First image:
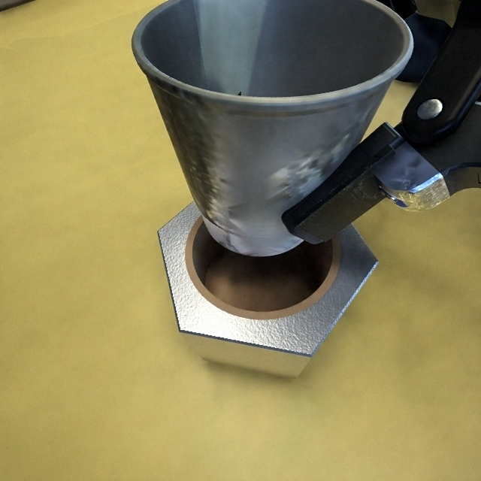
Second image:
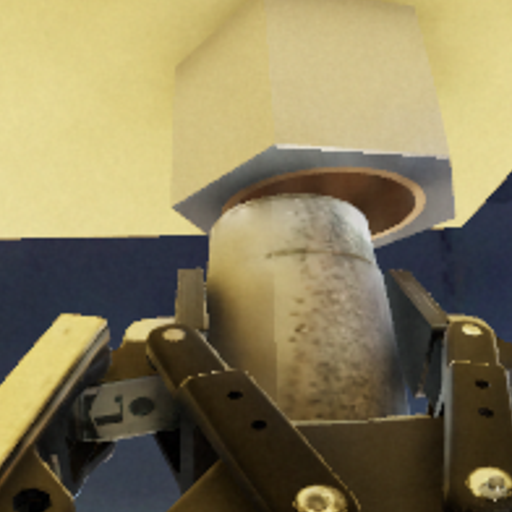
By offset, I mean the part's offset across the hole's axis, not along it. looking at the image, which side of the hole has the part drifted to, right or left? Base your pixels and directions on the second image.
left

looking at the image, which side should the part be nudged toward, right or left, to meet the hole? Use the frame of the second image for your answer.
right

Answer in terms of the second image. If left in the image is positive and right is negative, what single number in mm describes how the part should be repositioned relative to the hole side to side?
-11.4 mm

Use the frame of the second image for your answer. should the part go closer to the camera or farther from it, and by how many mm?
farther from the camera, 7.0 mm

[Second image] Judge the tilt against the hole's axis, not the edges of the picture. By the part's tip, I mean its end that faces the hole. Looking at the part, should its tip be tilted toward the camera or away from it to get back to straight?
toward

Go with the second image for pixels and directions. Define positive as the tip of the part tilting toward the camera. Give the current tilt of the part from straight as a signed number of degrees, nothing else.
-3
